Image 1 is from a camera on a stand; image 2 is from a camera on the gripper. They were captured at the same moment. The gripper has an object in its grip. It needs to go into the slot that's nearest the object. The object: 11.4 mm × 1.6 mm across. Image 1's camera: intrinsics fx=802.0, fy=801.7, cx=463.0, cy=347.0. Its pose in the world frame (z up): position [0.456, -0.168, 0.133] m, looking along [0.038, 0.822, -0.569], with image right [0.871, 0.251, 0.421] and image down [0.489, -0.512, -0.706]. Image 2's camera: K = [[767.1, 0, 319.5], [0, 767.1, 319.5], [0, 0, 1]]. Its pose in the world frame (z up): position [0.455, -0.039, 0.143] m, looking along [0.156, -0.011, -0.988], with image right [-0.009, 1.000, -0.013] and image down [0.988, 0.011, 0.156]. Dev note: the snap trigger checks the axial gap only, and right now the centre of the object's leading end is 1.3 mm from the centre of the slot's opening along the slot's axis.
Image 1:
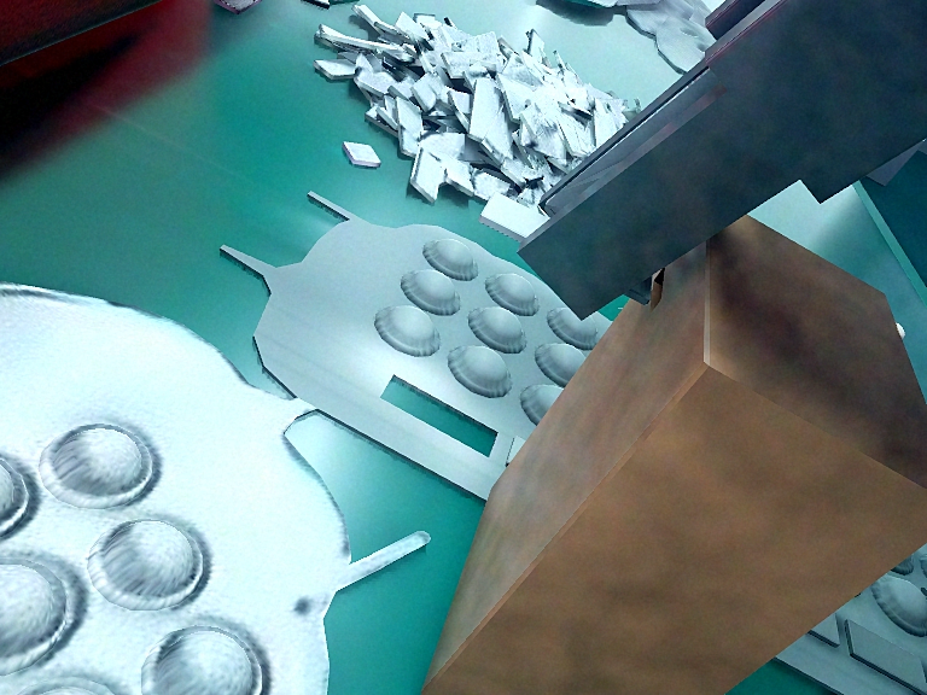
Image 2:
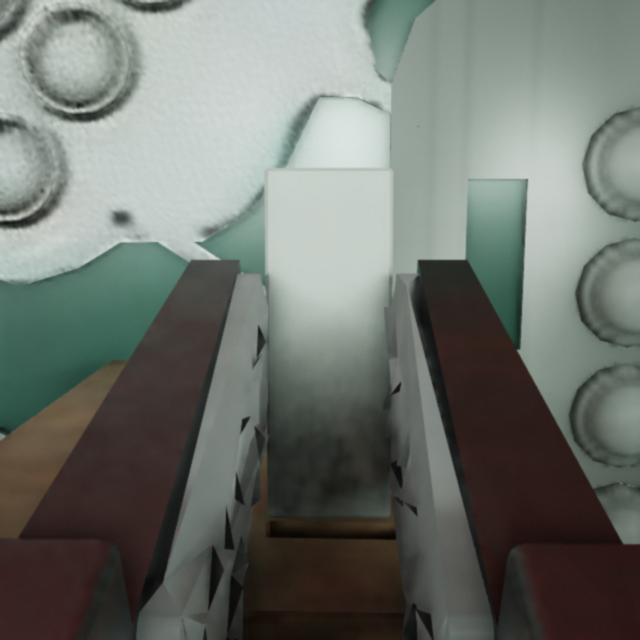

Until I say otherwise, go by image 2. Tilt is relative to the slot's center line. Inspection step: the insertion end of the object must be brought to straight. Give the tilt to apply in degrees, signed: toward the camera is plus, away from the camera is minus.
-3°
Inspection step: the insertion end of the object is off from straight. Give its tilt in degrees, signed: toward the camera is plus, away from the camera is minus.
3°
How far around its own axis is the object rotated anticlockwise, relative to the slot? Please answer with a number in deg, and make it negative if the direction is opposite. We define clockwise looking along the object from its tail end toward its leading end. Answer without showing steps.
1
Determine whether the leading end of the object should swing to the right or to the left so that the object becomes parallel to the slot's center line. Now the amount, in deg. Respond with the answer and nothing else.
1° left
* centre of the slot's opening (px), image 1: (657, 289)
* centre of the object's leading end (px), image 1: (649, 288)
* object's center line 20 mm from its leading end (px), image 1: (547, 236)
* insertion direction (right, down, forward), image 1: [0.87, 0.49, 0.04]
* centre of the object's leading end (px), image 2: (329, 515)
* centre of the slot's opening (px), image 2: (336, 530)
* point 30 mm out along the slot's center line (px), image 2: (340, 206)
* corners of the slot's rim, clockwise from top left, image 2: (266, 520), (407, 523), (410, 540), (262, 537)
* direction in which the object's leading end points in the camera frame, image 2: [0.00, 0.99, 0.11]
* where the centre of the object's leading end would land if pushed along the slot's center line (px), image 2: (328, 529)
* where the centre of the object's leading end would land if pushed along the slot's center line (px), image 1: (656, 292)
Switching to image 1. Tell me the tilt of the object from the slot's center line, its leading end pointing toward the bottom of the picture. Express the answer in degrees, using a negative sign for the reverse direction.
-3
